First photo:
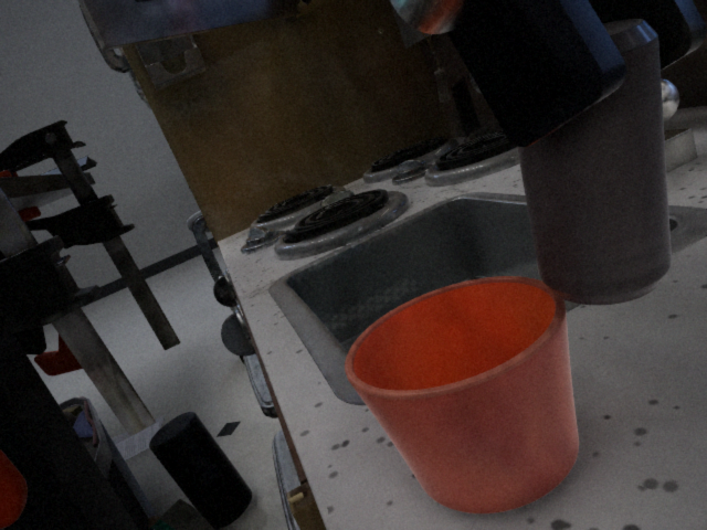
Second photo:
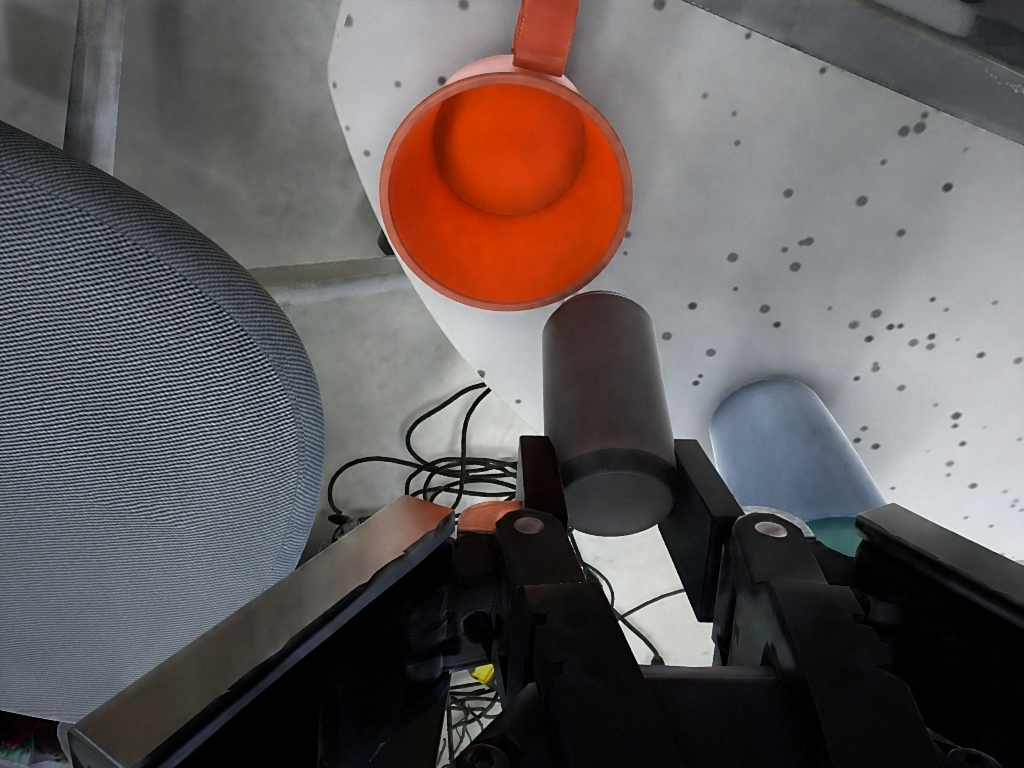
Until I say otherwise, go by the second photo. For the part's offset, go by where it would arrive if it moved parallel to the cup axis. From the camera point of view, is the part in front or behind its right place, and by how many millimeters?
Behind, 33.0 mm
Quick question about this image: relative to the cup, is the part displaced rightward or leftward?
It's displaced rightward.
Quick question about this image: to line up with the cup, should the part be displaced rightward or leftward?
It should be displaced leftward.
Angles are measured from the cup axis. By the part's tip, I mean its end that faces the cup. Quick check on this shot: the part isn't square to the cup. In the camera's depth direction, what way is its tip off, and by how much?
Toward the camera, 9°
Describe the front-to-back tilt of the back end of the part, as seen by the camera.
Leaning away from the camera
